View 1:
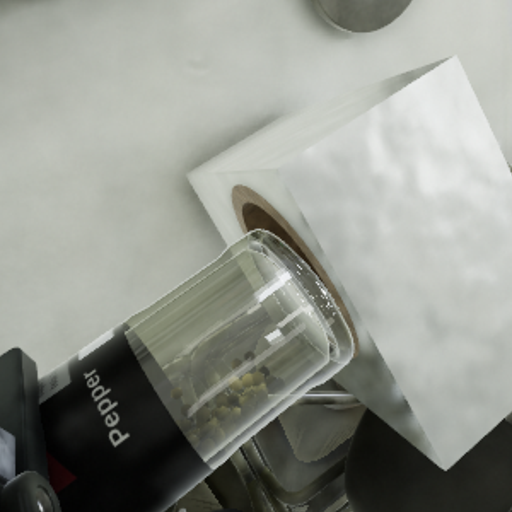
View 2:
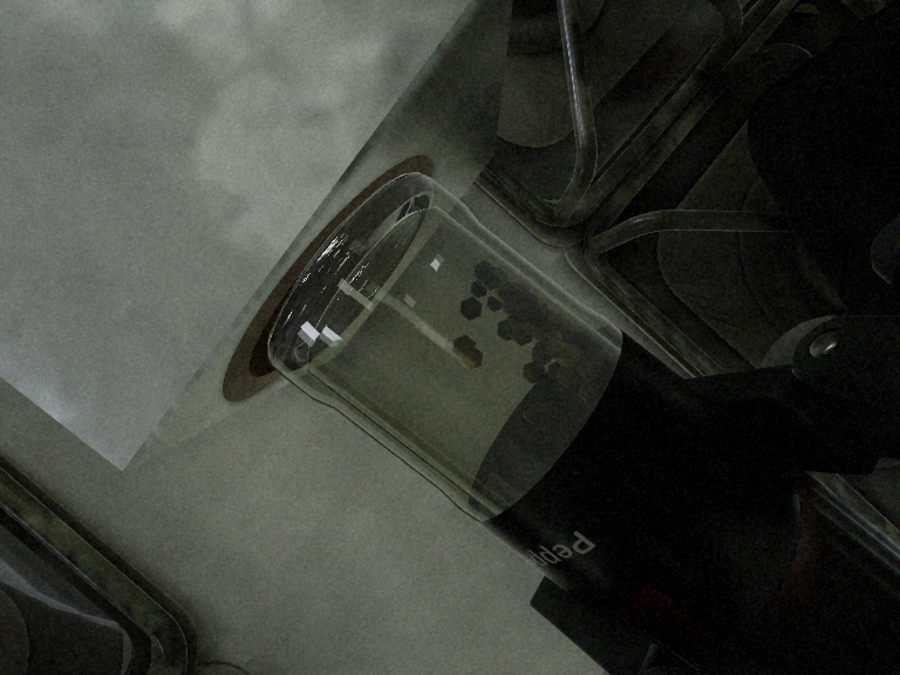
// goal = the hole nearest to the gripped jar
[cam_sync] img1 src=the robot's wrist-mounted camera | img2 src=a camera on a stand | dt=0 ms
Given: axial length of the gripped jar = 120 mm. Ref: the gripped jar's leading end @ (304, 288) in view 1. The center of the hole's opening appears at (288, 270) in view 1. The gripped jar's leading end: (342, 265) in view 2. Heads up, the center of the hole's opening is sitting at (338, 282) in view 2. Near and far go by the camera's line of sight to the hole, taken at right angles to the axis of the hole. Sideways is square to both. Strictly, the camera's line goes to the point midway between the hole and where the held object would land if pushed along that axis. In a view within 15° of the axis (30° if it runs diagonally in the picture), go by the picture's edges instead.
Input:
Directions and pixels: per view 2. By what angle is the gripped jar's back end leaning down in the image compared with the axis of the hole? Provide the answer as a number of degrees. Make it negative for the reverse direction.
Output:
-1
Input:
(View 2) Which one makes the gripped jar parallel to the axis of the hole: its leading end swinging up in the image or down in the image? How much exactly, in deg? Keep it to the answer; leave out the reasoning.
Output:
up, 1°
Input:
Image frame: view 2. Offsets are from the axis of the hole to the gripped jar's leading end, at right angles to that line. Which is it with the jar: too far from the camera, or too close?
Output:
Too close to the camera, 7.9 mm.
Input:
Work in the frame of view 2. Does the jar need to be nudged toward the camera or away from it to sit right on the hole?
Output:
Away from it
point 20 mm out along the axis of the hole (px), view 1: (231, 310)
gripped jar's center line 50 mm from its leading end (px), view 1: (149, 404)
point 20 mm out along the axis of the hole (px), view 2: (418, 347)
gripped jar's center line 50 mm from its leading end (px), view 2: (563, 435)
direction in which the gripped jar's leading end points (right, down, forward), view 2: [-0.79, -0.61, -0.02]
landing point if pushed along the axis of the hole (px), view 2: (341, 263)
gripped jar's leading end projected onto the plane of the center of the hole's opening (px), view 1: (305, 288)
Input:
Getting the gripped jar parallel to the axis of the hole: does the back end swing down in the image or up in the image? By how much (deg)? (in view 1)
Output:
up, 1°
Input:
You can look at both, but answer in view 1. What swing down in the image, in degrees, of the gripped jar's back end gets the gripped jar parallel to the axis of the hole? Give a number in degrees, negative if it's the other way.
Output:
-1
